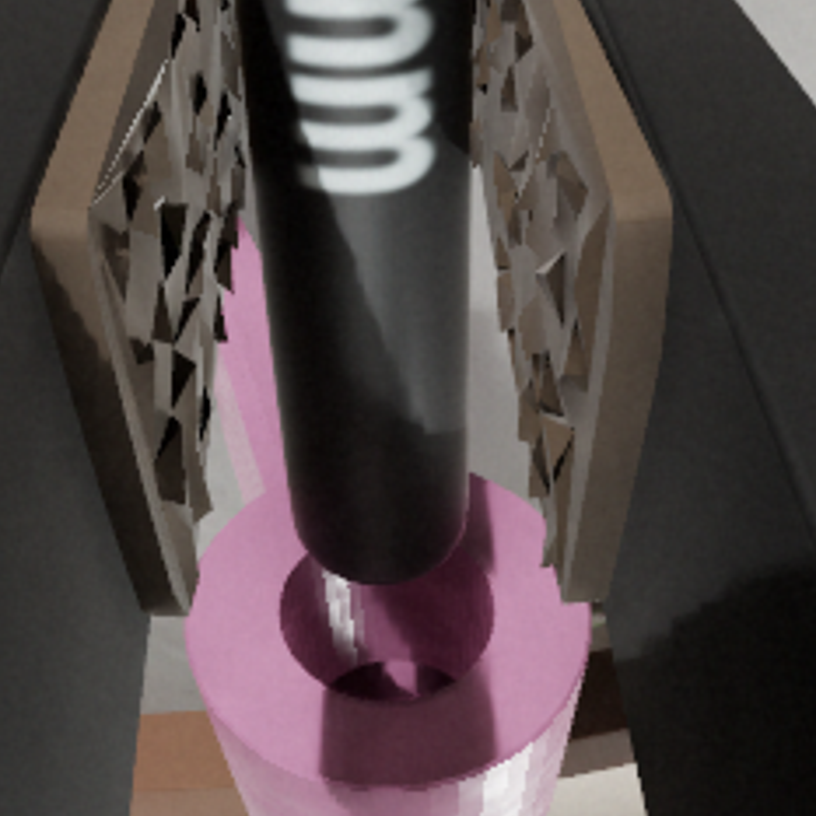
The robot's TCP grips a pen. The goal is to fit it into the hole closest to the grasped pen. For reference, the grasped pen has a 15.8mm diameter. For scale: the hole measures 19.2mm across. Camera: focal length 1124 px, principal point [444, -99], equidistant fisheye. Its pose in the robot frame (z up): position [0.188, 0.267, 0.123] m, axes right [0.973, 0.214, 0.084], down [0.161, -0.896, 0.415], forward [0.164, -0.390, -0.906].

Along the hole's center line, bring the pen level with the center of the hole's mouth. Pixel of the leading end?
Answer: [381, 542]

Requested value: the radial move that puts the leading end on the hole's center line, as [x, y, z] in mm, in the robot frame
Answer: [0.1, 0.0, 7.5]

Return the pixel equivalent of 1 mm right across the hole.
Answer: 11.3

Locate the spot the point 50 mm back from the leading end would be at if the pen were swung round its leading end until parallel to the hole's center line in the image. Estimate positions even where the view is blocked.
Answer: [358, 84]

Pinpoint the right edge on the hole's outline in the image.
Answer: [494, 602]

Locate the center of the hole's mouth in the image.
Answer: [386, 609]

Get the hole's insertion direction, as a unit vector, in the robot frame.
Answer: [0.21, -0.98, 0.00]

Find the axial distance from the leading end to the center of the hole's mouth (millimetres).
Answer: 2.6 mm

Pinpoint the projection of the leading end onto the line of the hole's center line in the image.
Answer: [385, 595]

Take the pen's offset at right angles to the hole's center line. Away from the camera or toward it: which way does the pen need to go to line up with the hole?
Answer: toward

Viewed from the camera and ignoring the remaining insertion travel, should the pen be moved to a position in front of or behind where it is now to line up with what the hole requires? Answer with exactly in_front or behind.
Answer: in_front

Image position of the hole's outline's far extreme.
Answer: [381, 524]

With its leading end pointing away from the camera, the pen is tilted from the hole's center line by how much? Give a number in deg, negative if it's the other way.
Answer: -6

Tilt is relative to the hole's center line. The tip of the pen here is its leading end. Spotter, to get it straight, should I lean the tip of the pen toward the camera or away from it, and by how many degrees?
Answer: Away from the camera, 6°

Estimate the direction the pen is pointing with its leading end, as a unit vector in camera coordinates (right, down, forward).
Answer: [0.00, 0.95, 0.31]

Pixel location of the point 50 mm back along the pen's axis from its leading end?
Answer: [357, 43]

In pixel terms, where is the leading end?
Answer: [380, 528]

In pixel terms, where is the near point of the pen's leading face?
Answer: [384, 591]

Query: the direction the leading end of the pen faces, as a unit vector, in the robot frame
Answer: [0.21, -0.97, 0.11]
